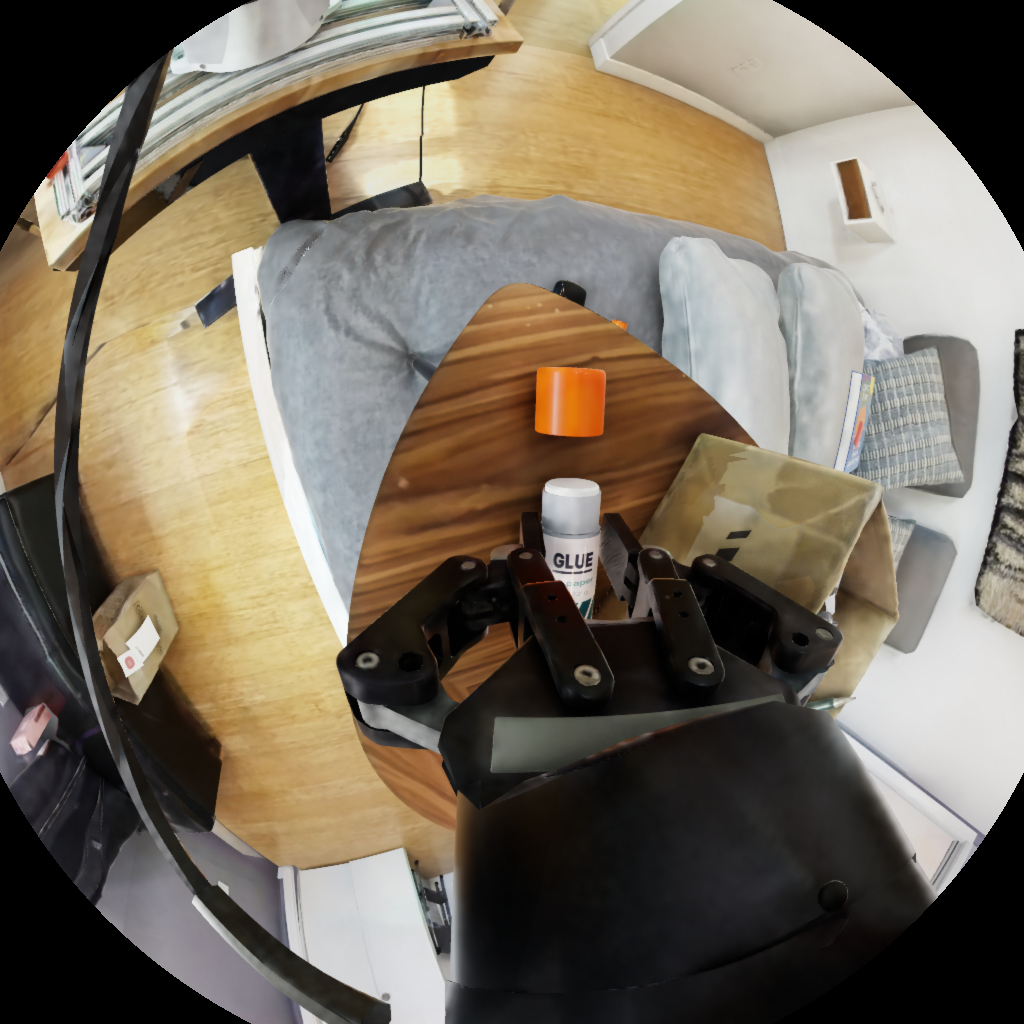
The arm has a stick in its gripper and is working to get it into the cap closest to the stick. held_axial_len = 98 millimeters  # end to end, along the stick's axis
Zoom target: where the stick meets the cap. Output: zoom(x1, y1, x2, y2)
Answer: zoom(430, 380, 670, 620)
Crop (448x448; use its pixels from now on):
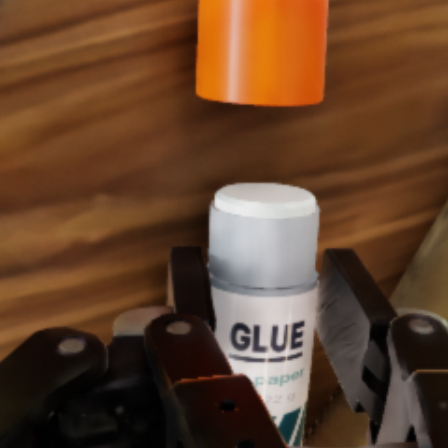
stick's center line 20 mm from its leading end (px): (261,277)
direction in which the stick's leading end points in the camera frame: [0.01, -0.96, -0.29]
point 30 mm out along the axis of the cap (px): (252,230)
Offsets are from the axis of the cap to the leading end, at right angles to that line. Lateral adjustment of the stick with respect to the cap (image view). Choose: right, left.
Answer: Left
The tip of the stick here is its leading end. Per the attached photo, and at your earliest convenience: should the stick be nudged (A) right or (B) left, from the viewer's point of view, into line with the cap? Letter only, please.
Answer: B
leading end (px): (265,191)
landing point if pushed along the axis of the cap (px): (270,96)
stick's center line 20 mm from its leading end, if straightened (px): (260,275)
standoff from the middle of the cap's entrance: 21.2 mm
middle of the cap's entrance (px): (259,96)
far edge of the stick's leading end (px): (266,181)
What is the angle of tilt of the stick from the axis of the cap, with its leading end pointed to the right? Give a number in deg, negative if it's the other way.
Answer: -1
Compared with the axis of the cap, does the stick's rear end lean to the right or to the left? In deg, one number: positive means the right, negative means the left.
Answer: 1
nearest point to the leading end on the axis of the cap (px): (255,191)
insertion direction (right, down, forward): [0.01, -0.94, -0.33]
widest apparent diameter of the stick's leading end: 101 px
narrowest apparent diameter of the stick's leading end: 22 px
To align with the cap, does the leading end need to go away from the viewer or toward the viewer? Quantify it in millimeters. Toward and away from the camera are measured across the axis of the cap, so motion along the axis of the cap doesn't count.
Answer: Can't tell exactly from this view: somewhere between 11.0 mm toward and 3.0 mm away. I'd look again from closer, or from another side.
